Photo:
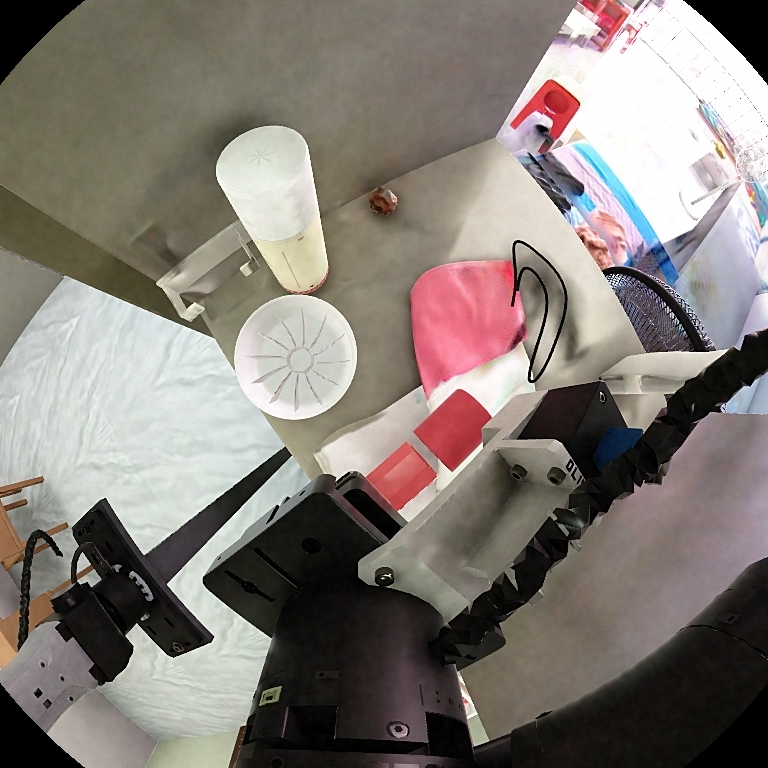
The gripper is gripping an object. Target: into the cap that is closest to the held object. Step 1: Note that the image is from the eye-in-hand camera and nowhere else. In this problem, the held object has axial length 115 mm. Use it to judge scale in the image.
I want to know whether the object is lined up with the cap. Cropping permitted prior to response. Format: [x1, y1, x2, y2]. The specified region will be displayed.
[360, 410, 470, 520]
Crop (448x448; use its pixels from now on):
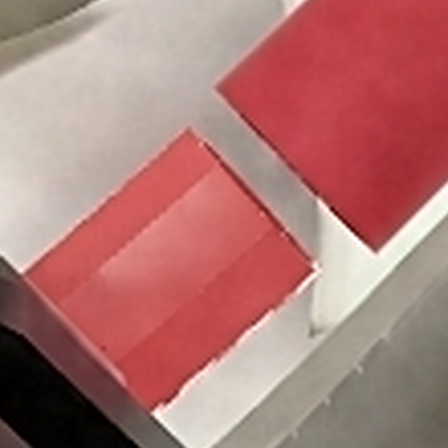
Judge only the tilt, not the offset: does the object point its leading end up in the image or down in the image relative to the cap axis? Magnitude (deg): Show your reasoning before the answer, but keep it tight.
Leading end at (256, 200)
20 mm back along its center line: (148, 295)
If it were straight, that would be at (151, 298)
The difference has a component of 4.4 px up in the image
At about 7.12 px/mm, that's 4.4 / 7.12 = 0.6 mm
Its rear end leans asin(0.6 / 20) = 2° that way, so its leading end points down in the image
So: Down, 2 deg
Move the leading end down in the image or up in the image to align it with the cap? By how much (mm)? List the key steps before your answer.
Leading end at (256, 200), cap at (294, 170)
Gap along the axis ≈ 6.7 mm
Pushed straight in, it lands at (291, 167)
Its miss has a component of 4.5 px up in the image
Scale that way ≈ 7.05 px/mm
Offset = 4.5 / 7.05 = 0.6 mm
So: Down, 0.6 mm
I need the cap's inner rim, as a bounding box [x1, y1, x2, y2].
[217, 90, 370, 249]
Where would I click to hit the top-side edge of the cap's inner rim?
(217, 90)
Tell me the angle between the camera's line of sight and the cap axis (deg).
89 deg
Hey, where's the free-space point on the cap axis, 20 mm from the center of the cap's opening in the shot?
(192, 266)
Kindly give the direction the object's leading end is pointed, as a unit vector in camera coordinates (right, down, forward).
[0.74, -0.67, 0.02]
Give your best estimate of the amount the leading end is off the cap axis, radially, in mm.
5.7 mm
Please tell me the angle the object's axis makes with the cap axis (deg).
2 deg
